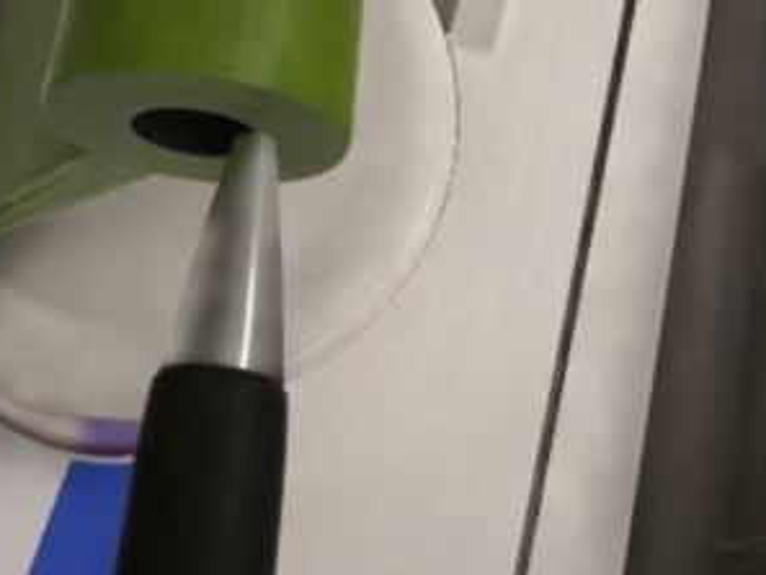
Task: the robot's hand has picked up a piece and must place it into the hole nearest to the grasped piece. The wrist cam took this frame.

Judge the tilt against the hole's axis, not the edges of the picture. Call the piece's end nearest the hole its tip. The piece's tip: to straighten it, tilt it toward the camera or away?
Toward, by 4°.

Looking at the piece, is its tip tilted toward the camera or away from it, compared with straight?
away

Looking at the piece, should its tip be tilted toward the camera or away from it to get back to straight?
toward

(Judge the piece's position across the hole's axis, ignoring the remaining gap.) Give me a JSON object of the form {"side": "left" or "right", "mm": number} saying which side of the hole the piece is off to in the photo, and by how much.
{"side": "right", "mm": 5}

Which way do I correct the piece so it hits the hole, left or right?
left

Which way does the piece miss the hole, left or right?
right

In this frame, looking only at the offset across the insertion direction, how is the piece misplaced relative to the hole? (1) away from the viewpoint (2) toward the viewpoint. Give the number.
2

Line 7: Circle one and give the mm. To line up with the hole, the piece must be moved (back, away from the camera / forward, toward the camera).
Back, away from the camera, 8 mm
